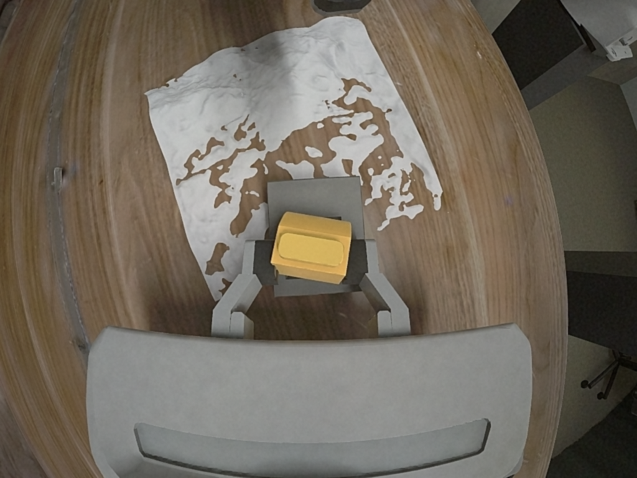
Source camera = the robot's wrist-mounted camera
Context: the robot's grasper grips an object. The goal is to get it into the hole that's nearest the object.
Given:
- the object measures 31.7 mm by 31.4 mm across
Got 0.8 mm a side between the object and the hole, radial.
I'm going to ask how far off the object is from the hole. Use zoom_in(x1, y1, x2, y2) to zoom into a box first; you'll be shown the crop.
zoom_in(270, 190, 390, 310)
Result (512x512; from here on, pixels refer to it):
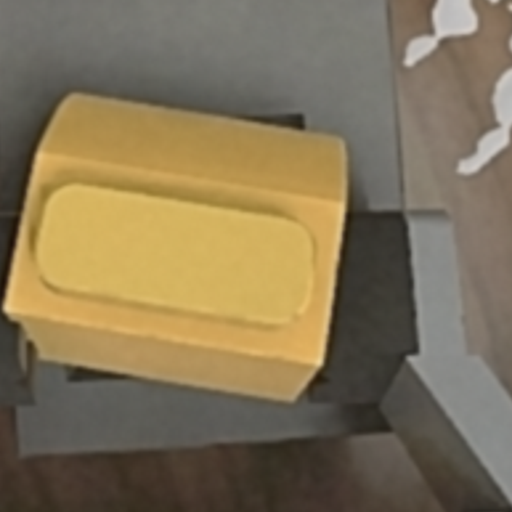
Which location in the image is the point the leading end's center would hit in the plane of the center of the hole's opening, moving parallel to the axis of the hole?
(184, 254)
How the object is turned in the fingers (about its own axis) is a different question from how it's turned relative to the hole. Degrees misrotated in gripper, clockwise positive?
+10°
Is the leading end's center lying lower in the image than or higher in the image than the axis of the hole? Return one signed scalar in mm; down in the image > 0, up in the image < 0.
0.9
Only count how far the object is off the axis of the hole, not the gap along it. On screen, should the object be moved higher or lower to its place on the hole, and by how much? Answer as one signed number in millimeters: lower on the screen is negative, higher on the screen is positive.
+0.9 mm
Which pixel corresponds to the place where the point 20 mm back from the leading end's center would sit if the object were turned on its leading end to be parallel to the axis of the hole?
(186, 259)
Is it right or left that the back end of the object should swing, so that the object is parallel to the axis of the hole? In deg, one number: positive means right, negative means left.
0
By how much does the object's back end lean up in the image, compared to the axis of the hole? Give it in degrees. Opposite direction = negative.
15
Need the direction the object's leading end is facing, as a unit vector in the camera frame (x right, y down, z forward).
[-0.03, 0.28, 0.96]
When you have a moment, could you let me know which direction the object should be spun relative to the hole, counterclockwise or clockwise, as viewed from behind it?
Counterclockwise
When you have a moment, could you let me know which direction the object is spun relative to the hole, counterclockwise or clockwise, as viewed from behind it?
Clockwise
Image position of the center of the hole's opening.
(184, 248)
